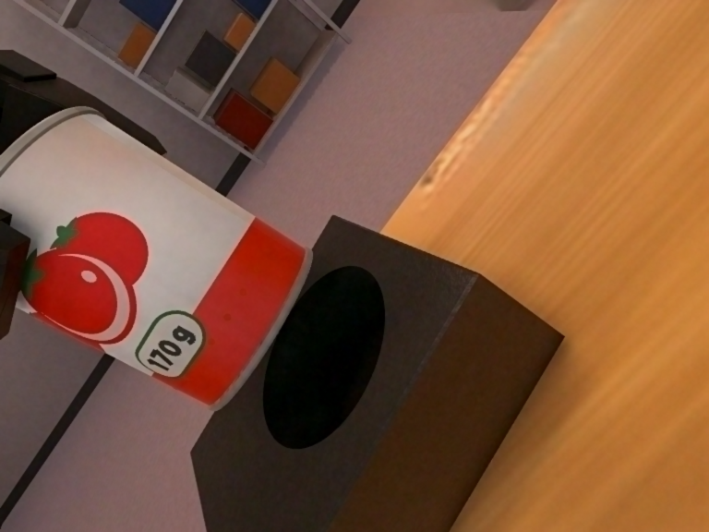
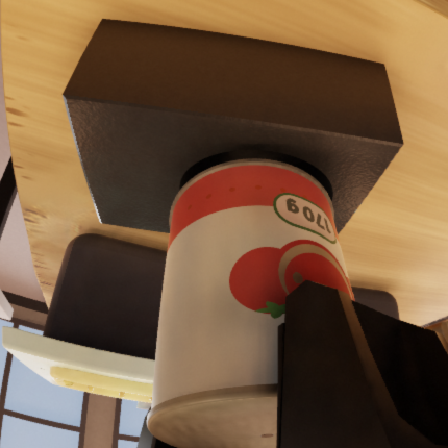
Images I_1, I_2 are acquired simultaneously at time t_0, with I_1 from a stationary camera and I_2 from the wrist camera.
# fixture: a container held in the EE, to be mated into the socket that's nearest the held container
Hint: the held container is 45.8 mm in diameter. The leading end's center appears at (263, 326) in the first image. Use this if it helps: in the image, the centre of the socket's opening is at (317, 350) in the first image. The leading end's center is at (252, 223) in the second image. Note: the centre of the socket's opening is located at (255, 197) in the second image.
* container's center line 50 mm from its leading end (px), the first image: (72, 215)
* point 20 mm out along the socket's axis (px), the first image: (250, 320)
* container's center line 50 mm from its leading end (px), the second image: (263, 396)
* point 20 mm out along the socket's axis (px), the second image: (253, 256)
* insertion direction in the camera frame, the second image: [0.01, -0.80, 0.60]
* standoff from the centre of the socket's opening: 13.0 mm
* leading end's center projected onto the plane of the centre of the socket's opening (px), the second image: (254, 184)
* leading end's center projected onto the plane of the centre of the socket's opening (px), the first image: (304, 344)
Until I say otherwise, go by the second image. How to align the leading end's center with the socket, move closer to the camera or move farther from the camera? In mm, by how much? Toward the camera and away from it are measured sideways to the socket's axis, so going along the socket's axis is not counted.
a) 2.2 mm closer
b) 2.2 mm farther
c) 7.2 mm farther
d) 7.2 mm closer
c
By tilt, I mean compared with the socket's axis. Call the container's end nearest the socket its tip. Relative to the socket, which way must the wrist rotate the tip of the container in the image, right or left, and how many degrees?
Right, 4.4 degrees
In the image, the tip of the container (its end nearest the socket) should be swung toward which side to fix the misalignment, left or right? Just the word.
right
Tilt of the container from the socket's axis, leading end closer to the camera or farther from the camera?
farther
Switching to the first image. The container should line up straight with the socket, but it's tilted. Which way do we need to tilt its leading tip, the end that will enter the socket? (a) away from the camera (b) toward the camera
a
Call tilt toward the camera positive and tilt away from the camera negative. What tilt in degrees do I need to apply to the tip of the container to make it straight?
-16.1°
